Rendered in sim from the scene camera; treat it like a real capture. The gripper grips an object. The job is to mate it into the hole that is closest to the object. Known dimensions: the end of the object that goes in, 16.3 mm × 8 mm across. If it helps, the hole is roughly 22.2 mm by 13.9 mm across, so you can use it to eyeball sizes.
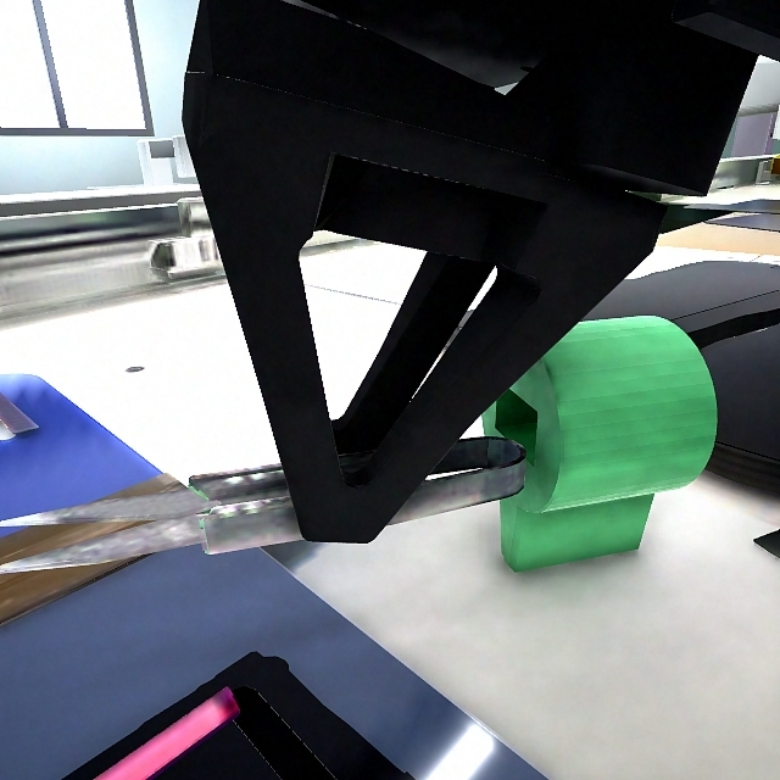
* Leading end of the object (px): (522, 461)

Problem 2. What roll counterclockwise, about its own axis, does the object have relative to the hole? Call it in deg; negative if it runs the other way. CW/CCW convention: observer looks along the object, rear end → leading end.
0
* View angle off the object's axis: 66 degrees
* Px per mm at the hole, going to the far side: 1.7
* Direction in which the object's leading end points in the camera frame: [0.97, -0.12, 0.21]
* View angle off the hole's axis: 66 degrees
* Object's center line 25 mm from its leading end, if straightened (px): (418, 476)

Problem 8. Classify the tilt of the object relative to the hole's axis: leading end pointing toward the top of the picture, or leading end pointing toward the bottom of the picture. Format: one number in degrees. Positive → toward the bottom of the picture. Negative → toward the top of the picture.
0
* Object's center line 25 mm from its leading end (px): (418, 477)
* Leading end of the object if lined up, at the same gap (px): (505, 421)
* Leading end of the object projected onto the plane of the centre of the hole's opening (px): (532, 459)
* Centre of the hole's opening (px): (514, 420)

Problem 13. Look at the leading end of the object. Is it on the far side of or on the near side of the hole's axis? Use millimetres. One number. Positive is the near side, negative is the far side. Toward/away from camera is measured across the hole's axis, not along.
+6.1
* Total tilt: 0 degrees
